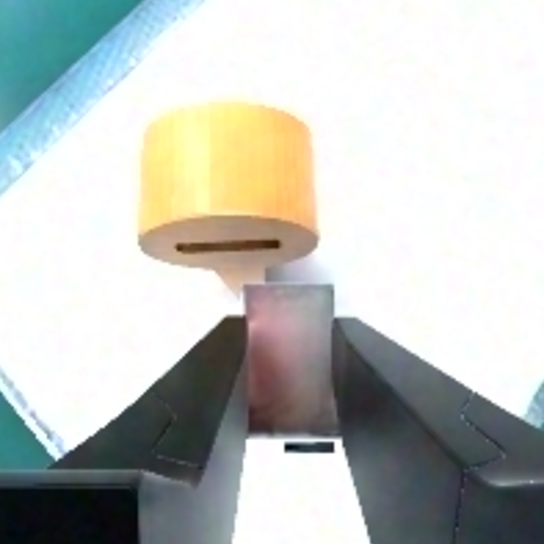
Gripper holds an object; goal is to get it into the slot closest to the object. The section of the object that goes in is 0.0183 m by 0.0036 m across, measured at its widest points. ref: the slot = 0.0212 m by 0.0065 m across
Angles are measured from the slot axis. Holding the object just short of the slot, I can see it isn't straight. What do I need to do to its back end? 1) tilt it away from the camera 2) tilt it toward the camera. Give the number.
1
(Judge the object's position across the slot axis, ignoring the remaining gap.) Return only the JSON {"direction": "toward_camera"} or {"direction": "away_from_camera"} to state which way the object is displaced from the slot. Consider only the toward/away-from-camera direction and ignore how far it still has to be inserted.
{"direction": "away_from_camera"}
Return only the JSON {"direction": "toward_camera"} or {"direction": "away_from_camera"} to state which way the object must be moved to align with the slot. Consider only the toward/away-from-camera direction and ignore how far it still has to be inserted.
{"direction": "toward_camera"}
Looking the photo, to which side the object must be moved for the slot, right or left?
Left
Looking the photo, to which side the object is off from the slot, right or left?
Right
